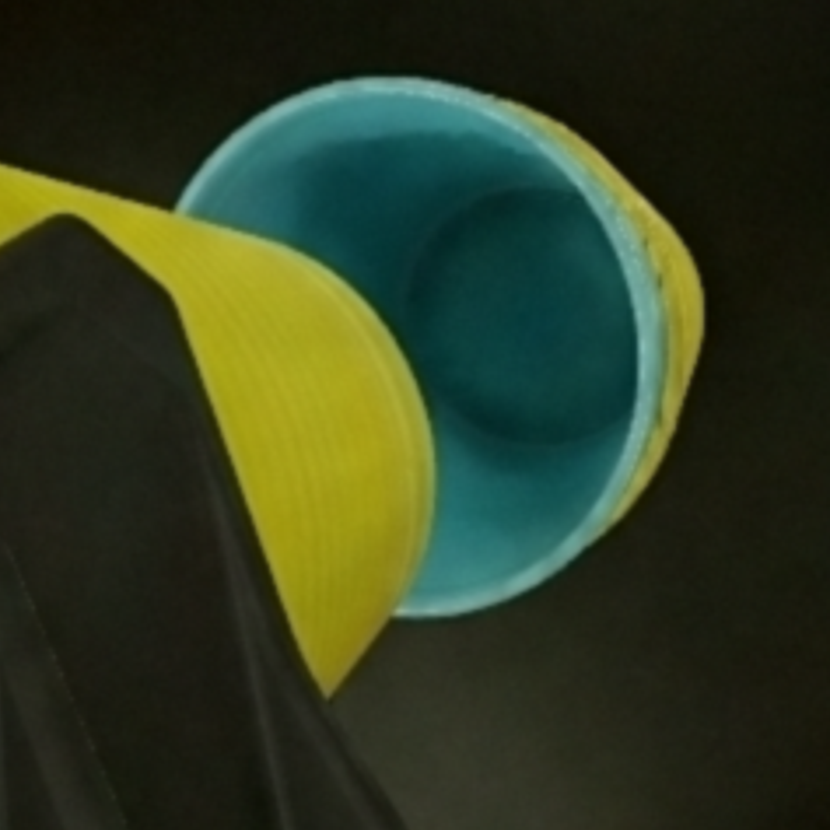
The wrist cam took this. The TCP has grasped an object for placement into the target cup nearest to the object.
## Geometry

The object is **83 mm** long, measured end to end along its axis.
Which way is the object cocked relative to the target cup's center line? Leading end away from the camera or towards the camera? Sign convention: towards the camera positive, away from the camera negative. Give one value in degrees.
0
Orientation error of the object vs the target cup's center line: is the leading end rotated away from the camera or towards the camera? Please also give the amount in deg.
0°
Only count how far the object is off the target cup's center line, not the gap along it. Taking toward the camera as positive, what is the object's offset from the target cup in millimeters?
-7.0 mm
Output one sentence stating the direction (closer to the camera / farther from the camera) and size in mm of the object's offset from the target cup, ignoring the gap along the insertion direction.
The object is 7.0 mm farther from the camera.
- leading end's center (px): (225, 452)
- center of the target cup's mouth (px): (369, 346)
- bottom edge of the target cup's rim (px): (440, 601)
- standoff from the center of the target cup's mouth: 35.1 mm
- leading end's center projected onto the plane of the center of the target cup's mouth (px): (343, 417)
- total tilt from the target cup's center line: 0°
